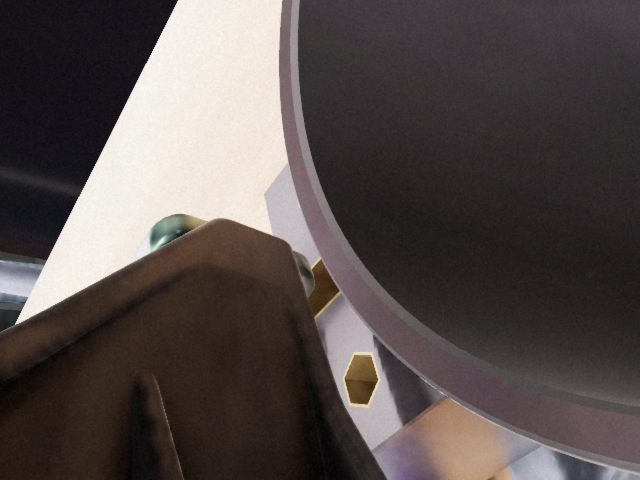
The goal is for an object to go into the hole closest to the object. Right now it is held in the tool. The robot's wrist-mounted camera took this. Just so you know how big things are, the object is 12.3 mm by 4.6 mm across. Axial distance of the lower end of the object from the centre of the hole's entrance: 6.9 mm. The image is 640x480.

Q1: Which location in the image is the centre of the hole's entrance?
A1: [332, 272]
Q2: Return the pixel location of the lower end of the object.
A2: [299, 295]
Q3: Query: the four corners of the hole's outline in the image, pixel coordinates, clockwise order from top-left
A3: [353, 222], [366, 263], [311, 320], [301, 280]
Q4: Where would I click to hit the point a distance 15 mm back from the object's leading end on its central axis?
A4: [213, 269]
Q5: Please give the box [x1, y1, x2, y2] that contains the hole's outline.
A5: [301, 222, 366, 320]
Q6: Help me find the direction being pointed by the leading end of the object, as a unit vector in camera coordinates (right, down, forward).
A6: [0.78, 0.28, 0.55]
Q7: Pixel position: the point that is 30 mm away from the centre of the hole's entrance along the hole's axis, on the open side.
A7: [154, 236]
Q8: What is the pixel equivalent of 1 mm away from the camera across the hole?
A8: 3.5
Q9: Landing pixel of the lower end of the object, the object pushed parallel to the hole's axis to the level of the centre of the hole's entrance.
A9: [337, 301]
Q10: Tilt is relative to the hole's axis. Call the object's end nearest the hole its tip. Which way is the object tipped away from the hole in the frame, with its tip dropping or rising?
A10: dropping
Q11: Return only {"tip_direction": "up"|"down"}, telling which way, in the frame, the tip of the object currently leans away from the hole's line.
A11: {"tip_direction": "down"}
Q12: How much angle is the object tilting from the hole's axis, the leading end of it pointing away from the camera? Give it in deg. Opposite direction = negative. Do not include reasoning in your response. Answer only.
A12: +1.9
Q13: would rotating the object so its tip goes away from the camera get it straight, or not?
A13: no
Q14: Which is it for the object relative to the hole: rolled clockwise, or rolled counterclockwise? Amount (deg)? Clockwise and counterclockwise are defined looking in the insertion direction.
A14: 8.6° counterclockwise
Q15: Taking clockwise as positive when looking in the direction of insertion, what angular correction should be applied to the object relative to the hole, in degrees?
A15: 8.6°
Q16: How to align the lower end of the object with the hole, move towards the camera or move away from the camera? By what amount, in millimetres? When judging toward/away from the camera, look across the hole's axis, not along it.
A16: 2.9 mm away
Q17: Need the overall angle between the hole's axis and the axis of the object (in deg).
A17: 5.9
